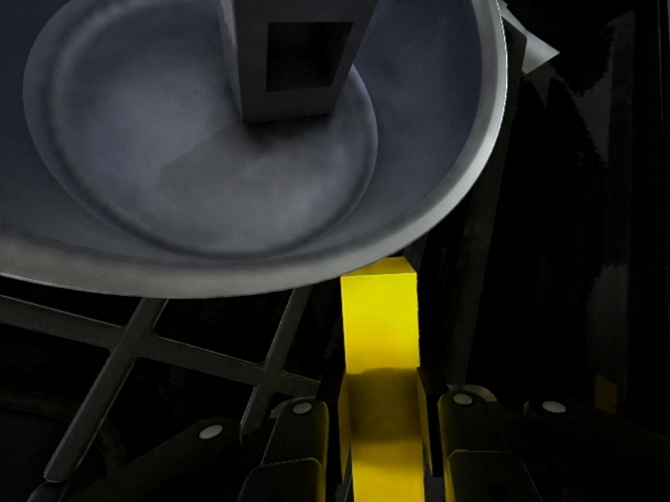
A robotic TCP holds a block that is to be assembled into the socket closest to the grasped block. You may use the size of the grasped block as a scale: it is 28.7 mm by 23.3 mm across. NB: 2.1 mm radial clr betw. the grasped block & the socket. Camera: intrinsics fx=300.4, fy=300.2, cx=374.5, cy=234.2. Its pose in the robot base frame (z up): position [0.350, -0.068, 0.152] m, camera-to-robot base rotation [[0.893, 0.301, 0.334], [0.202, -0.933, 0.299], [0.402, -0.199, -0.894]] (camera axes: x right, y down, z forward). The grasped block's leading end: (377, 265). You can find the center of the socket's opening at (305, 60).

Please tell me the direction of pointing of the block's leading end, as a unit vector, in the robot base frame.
[-0.38, 0.89, 0.27]
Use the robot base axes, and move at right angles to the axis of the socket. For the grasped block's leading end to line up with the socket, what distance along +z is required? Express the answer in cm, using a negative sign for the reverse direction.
0.3
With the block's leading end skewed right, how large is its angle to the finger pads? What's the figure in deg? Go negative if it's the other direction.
1
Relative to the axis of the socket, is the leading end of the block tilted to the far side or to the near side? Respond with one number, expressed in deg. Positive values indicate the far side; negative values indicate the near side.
-10
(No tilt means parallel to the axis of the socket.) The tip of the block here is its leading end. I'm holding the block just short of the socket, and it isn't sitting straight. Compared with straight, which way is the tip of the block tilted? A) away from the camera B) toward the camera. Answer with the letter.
B
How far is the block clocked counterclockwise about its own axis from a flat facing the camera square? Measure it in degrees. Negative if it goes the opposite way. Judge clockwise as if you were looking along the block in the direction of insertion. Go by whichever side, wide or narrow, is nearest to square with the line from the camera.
-2
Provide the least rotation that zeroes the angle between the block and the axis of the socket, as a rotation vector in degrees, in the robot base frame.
[-13, -9, 11]
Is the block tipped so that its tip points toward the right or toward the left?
Its tip points toward the right.
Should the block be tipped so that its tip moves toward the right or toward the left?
Its tip should move toward the left.
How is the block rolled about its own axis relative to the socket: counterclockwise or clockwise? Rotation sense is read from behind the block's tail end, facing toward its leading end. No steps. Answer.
counterclockwise
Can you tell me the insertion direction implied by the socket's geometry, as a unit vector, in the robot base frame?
[-0.56, 0.83, 0.00]
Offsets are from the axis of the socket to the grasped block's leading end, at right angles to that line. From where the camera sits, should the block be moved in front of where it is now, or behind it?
in front
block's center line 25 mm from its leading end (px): (380, 333)
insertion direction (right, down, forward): [-0.33, -0.94, 0.06]
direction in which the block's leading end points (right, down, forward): [-0.05, -0.99, -0.10]
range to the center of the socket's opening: 12.7 cm
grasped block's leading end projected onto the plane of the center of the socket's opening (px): (307, 65)
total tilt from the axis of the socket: 19°
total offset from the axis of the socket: 0.3 cm
